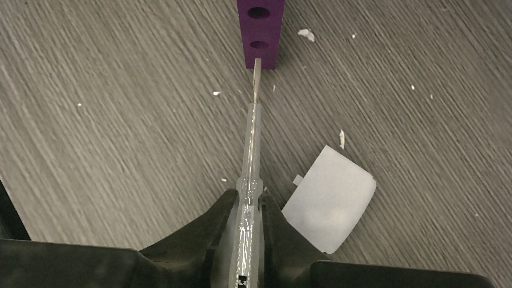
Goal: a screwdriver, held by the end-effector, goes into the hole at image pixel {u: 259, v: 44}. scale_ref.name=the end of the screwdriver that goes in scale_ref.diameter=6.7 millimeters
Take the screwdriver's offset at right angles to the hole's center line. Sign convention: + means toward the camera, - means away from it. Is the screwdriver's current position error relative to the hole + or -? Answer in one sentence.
The error is -.
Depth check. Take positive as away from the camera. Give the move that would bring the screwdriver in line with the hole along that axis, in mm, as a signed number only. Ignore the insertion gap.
-9.8
